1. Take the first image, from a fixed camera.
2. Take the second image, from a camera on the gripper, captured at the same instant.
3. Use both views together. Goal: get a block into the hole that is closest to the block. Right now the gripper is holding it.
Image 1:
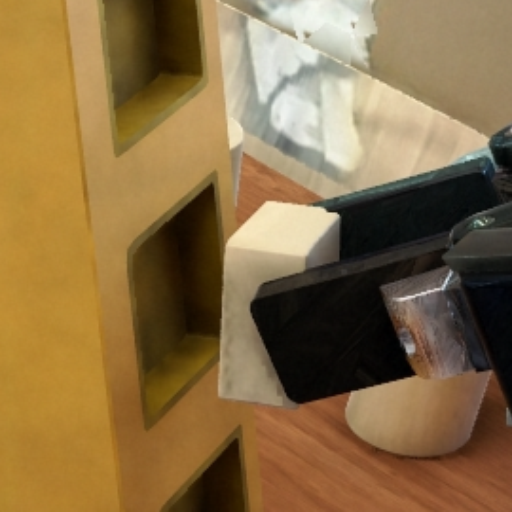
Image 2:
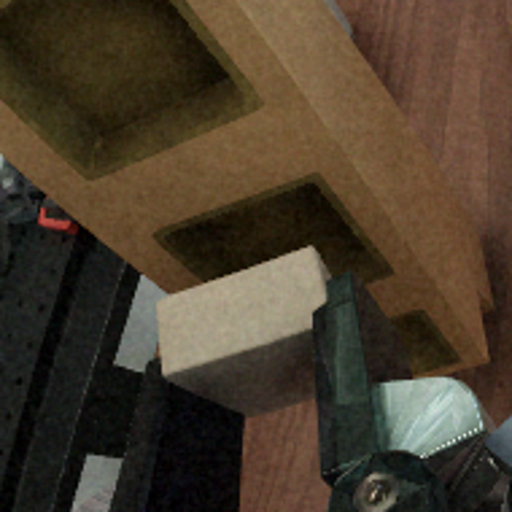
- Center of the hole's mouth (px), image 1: (181, 299)
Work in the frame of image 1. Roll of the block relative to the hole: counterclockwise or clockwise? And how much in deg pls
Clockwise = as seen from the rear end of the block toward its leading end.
Clockwise, 10°
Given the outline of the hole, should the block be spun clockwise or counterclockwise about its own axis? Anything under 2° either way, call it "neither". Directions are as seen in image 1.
Counterclockwise
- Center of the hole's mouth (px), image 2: (276, 256)
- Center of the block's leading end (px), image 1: (241, 298)
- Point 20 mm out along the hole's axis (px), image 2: (273, 346)
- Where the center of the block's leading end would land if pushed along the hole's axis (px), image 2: (262, 252)
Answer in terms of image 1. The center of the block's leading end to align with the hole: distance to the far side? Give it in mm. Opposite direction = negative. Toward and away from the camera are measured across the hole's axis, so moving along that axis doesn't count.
2.5
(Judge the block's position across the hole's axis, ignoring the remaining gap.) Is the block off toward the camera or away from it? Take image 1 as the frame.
toward
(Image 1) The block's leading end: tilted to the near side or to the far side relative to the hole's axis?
Near side
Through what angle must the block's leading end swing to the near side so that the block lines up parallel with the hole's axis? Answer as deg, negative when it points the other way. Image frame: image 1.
-12
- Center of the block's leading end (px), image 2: (260, 310)
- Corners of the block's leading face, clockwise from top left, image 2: (149, 299), (312, 242), (355, 316), (219, 361)
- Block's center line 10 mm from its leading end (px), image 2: (269, 357)
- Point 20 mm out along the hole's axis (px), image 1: (281, 311)
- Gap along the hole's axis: 13.2 mm
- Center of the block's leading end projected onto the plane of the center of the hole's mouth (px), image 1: (176, 289)
